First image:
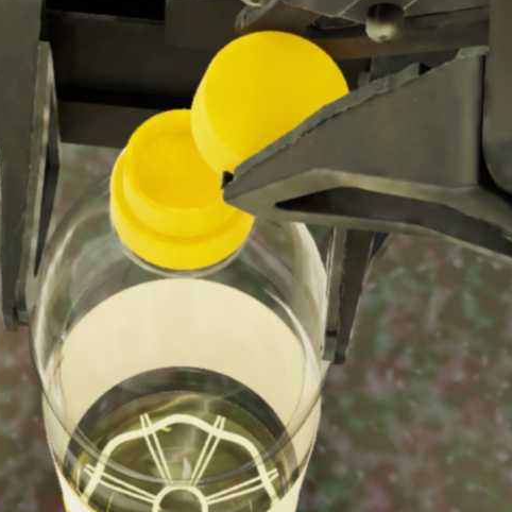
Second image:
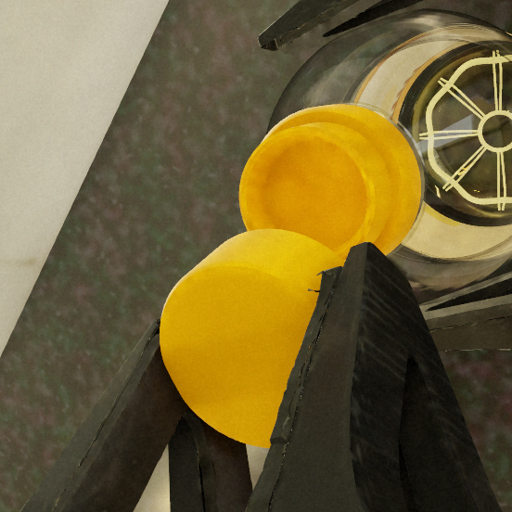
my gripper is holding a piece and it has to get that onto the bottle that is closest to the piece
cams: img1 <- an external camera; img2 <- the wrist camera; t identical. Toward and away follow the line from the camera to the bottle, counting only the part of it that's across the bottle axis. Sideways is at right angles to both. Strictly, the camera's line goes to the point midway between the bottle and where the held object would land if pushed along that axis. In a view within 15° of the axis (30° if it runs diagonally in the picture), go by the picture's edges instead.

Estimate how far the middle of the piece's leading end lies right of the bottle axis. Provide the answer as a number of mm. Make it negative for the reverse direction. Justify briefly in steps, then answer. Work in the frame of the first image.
Leading end at (264, 123), bottle at (183, 160)
Gap along the axis ≈ 21.1 mm
Pushed straight on, it lands at (259, 173)
Its miss has a component of 76.4 px right
Scale that way ≈ 4.84 px/mm
Offset = 76.4 / 4.84 = 15.8 mm
So: 15.8
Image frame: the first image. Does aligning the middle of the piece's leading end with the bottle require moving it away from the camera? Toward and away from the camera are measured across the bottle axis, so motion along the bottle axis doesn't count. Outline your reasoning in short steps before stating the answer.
The first image: leading end at (264, 123), bottle at (183, 160)
The second image: leading end at (283, 320), bottle at (303, 199)
Let g be the gap along the axis, d the offset away from the first image's camera, and s the offset to the right in the first image
s ≈ 15.8 mm
In the first image it looks 7.0 mm out along the axis: 0.47 g + 0.88 d - 0.04 s = 7.0
In the second image it looks 8.4 mm out along the axis: 0.36 g - 0.93 d - 0.09 s = 8.4
Solving: g = 20.9 mm, d = -2.5 mm
So: Yes
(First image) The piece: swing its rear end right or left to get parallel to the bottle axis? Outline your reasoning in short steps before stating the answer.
Leading end at (264, 123)
10 mm back along its center line: (275, 103)
If it were straight, that would be at (266, 97)
The difference has a component of 9.1 px right
At about 5.31 px/mm, that's 9.1 / 5.31 = 1.7 mm
Its rear end leans asin(1.7 / 10) = 10° that way, so its leading end points left
So: Left
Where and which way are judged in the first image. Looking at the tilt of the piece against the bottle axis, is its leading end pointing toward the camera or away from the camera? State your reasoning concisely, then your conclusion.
Leading end at (264, 123)
10 mm back along its center line: (275, 103)
If it were straight, that would be at (266, 97)
The difference has a component of 5.0 px toward the camera
At about 4.6 px/mm, that's 5.0 / 4.6 = 1.1 mm
Its rear end leans asin(1.1 / 10) = 6° that way, so its leading end points away from the camera
So: Away
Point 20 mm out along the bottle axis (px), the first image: (183, 112)
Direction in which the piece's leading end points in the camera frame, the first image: [-0.16, 0.31, 0.94]
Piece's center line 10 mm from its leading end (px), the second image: (256, 352)
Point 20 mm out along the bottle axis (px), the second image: (257, 215)
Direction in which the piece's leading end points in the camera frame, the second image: [0.39, -0.36, 0.85]
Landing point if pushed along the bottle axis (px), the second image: (328, 289)
